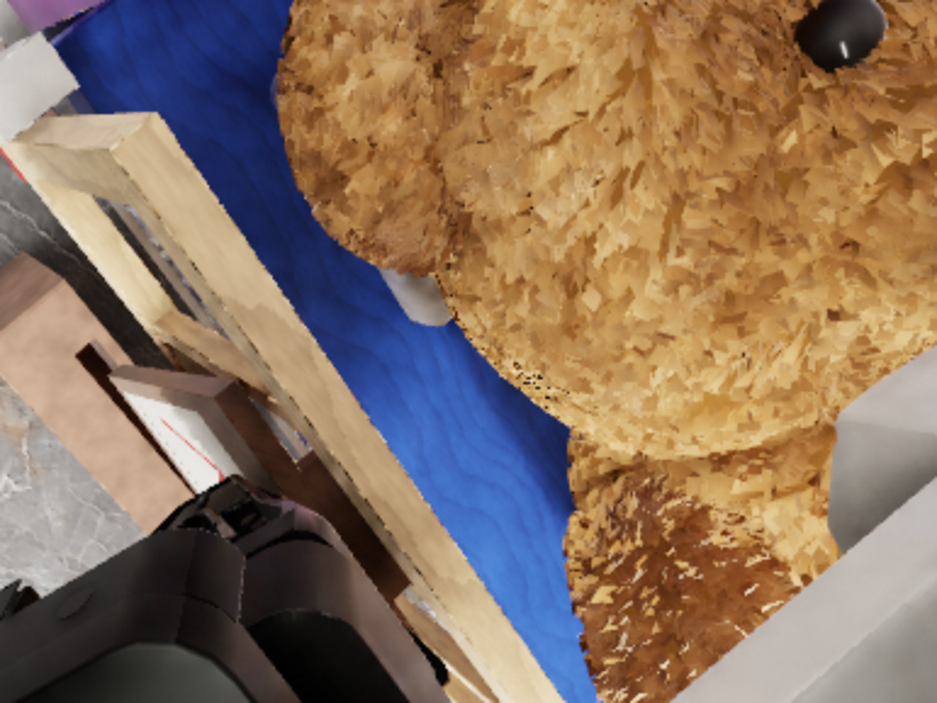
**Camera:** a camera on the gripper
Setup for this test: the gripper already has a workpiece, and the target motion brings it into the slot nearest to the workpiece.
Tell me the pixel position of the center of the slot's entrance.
(163, 440)

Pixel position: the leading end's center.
(194, 475)

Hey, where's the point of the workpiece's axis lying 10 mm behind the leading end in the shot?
(206, 481)

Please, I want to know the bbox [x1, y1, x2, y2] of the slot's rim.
[73, 337, 242, 531]

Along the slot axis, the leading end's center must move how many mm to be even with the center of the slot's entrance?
21.0 mm

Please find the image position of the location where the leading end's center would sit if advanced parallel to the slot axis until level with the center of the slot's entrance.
(168, 449)

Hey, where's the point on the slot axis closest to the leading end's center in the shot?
(189, 465)

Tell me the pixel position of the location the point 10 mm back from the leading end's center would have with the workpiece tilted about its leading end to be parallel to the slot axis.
(208, 489)

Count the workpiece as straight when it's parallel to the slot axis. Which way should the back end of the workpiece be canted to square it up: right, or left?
It should be canted right.

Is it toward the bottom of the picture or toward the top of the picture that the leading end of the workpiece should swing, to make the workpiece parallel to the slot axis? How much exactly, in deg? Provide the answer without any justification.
Up, 12 deg

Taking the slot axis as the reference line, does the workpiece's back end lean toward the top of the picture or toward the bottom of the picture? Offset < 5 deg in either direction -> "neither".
Up

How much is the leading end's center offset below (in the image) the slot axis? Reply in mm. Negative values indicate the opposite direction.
2.9

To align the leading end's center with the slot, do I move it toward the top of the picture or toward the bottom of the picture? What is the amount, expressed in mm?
Up, 2.9 mm

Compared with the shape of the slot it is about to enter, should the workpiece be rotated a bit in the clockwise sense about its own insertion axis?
No

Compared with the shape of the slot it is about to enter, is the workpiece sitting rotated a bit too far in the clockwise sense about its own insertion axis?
Yes

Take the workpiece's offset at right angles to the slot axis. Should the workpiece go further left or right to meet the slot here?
left

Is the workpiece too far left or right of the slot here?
right

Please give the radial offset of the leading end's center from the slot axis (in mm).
3.2 mm
